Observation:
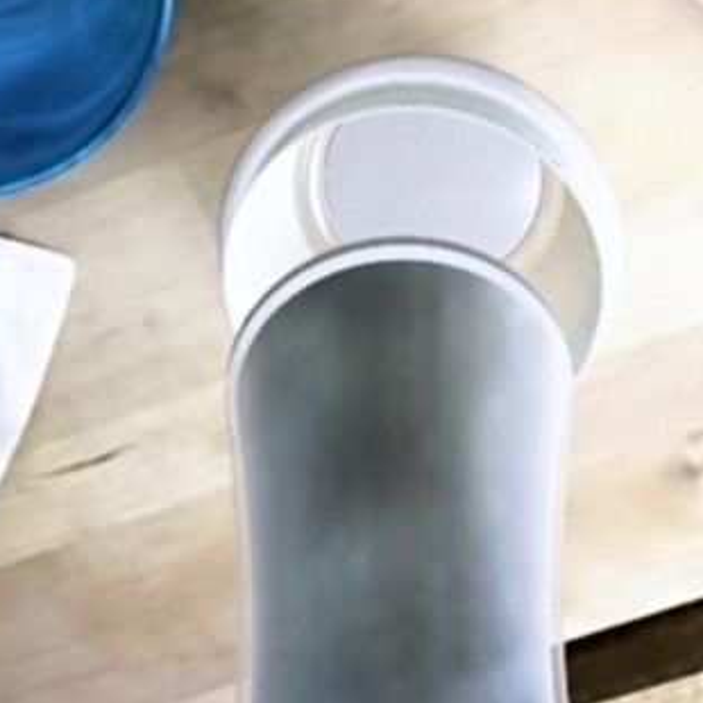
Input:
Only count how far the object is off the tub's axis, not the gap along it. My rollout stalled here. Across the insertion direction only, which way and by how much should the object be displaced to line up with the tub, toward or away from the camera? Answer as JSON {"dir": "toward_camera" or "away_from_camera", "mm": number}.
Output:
{"dir": "away_from_camera", "mm": 5}
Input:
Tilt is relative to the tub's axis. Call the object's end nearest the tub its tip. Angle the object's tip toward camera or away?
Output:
away
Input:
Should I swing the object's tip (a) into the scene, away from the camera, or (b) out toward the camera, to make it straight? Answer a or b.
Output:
a
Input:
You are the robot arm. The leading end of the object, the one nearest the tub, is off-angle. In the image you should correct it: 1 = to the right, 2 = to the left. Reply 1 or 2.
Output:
1
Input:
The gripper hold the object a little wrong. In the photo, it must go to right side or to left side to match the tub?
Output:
Left side
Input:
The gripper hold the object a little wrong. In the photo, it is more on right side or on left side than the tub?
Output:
Right side
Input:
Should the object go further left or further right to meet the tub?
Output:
left
